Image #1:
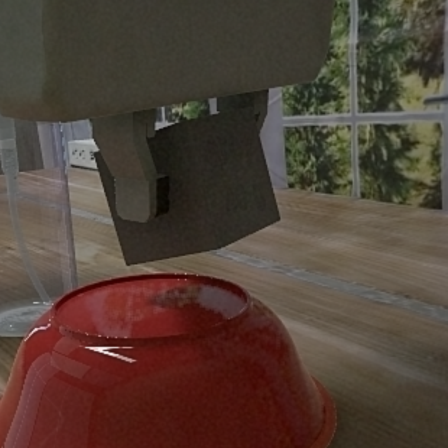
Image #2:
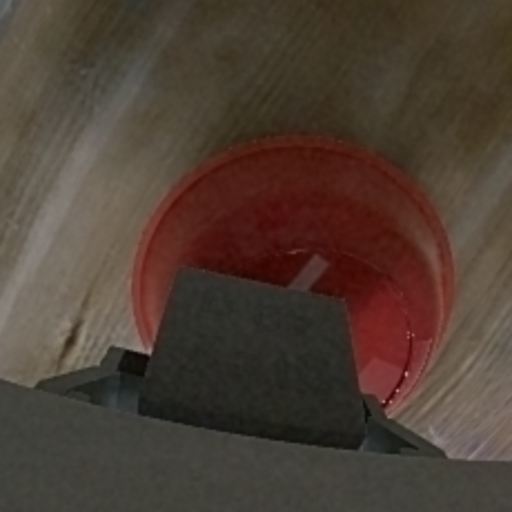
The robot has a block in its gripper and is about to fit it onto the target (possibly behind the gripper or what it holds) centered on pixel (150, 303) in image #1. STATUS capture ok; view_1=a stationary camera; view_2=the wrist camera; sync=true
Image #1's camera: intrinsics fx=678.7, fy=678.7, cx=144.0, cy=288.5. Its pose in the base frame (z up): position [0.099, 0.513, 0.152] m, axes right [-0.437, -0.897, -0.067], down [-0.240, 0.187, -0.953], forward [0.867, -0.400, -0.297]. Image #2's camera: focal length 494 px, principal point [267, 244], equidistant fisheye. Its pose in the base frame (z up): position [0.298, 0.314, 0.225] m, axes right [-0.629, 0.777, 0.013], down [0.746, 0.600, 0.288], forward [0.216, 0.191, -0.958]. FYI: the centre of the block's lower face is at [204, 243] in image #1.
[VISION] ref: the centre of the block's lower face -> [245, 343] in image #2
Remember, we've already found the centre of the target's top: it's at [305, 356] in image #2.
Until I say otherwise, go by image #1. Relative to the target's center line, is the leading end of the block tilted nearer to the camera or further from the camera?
Nearer

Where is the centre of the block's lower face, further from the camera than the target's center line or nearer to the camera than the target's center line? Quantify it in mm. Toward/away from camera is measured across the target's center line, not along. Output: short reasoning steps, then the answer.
Image #1: leading end at [204, 243], target at [150, 303]
Image #2: leading end at [245, 343], target at [305, 356]
Let g be the gap along the axis, d the offset away from image #1's camera, and s the offset to the right in image #1
s ≈ 25.9 mm
In image #1 it looks 25.7 mm out along the axis: 0.95 g + 0.32 d - 0.01 s = 25.7
In image #2 it looks -19.1 mm across the axis (right is positive): -0.97 d - 0.23 s = -19.1
Solving: g = 22.8 mm, d = 13.5 mm
So: Further, 13.5 mm
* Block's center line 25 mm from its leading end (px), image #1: [189, 190]
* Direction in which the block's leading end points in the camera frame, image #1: [0.28, 0.95, 0.15]
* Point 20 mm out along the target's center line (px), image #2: [309, 384]
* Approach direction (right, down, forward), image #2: [-0.01, -0.29, 0.96]
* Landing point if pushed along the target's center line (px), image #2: [246, 315]
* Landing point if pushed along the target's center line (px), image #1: [206, 290]

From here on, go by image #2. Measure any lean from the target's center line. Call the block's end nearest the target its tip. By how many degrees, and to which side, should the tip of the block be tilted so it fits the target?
3° to the left

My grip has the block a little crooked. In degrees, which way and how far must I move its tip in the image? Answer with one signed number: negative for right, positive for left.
3°
